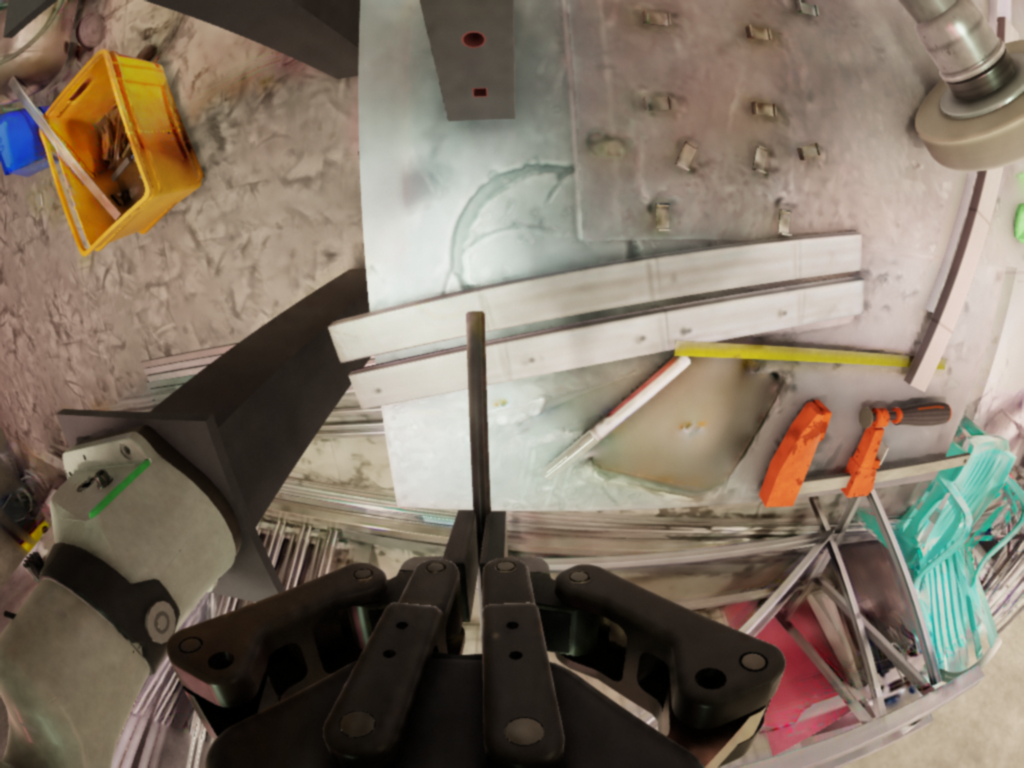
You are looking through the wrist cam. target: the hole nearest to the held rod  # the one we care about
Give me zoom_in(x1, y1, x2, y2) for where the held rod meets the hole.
zoom_in(190, 0, 770, 580)
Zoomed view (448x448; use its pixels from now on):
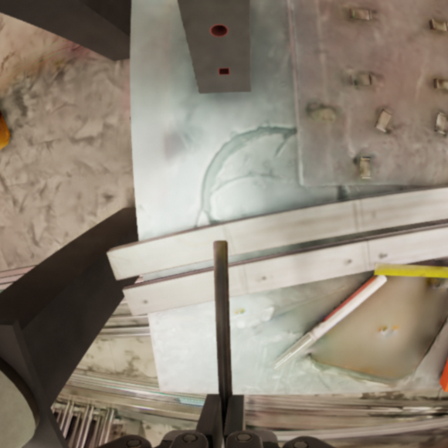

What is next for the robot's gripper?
Swing the held rod's back end 10.6 degrees toward the camera, pivoting on its leading end. Move the held rod 3.0 mm left and 7.6 mm toward the camera. Then slide it straight in.

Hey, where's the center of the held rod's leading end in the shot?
[220, 240]

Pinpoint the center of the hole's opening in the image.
[219, 30]

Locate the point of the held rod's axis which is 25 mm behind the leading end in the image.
[222, 300]

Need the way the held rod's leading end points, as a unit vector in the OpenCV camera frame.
[-0.02, -0.99, -0.12]

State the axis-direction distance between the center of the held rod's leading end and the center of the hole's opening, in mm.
112.2 mm

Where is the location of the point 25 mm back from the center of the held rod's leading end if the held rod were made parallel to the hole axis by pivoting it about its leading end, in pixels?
[220, 301]

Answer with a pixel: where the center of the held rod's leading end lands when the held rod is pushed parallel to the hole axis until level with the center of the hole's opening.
[224, 40]
